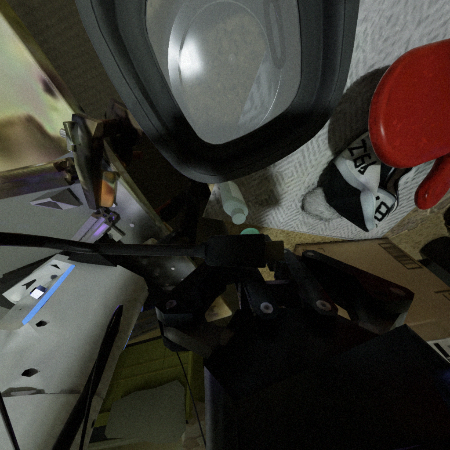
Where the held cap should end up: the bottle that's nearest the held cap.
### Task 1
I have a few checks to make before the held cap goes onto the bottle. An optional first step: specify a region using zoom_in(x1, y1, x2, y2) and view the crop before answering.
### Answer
zoom_in(190, 190, 290, 290)
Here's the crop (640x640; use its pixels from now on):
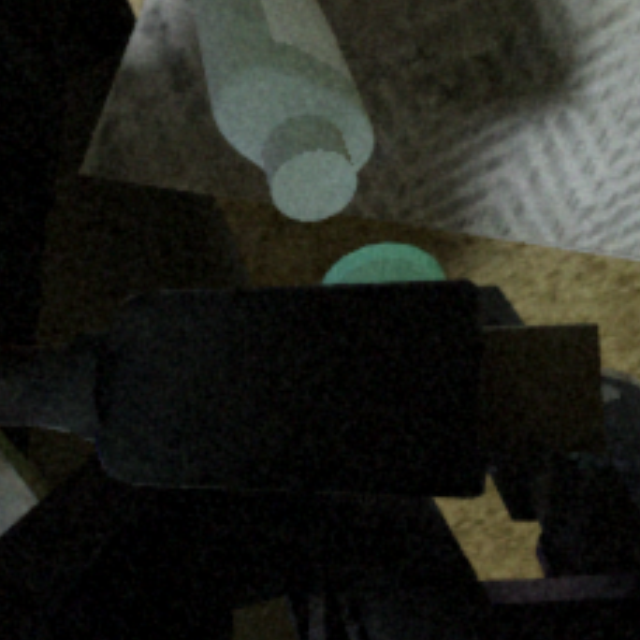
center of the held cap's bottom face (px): [381, 291]
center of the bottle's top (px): [314, 186]
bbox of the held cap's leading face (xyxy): [318, 242, 445, 336]
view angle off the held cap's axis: 43°
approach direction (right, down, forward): [-0.11, -0.61, 0.79]
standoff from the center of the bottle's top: 32.3 mm
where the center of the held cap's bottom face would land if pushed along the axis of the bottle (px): [344, 185]

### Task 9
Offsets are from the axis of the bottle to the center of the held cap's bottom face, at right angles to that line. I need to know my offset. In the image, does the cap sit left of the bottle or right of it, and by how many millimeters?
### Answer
Right of it, 5.9 mm

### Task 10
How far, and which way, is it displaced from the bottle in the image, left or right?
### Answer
5.9 mm right

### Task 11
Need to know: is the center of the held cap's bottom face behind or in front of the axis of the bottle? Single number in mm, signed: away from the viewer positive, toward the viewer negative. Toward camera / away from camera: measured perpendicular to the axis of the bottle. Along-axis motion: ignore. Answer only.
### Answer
+2.2

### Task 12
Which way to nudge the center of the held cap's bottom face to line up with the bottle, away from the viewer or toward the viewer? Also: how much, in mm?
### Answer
toward, 2.2 mm
